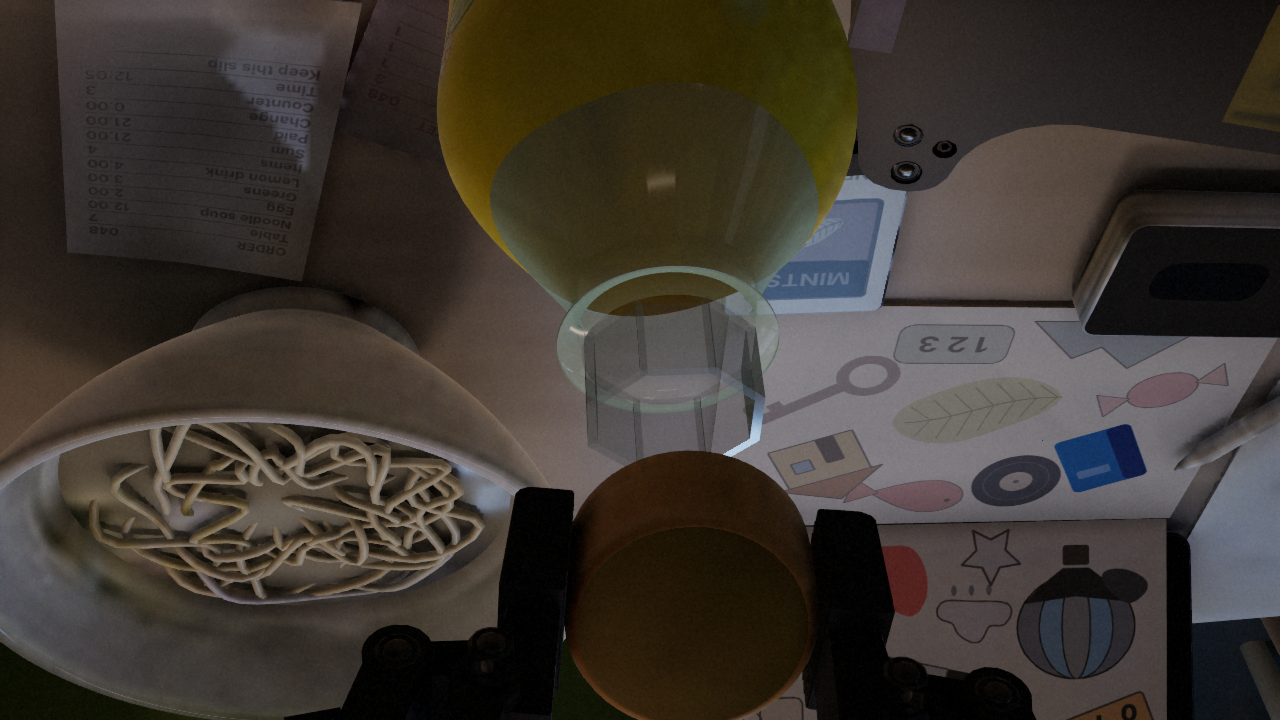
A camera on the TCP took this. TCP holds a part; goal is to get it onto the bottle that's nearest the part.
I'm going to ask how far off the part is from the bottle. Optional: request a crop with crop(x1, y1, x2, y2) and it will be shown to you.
crop(380, 230, 860, 710)
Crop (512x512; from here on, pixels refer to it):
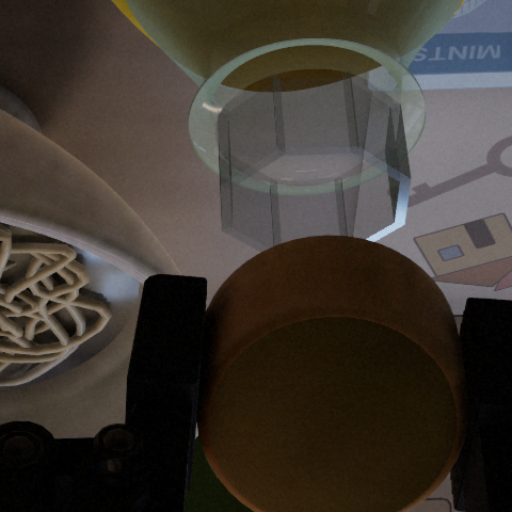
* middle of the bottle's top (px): (315, 205)
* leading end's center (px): (328, 350)
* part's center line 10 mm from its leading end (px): (331, 394)
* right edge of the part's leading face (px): (458, 340)
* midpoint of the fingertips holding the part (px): (330, 359)
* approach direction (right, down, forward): [-0.06, -0.78, 0.62]
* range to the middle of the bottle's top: 20.0 cm
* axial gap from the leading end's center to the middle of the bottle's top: 21 mm
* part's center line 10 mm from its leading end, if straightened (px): (334, 424)
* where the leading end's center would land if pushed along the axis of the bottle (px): (315, 206)

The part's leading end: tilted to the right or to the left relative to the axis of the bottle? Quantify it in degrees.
1° right

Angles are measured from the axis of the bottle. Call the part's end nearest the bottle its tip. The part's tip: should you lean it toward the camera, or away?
toward

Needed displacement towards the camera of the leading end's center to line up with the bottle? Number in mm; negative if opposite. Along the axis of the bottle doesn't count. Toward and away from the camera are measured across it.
0

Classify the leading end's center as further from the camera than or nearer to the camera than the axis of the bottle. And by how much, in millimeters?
0 mm
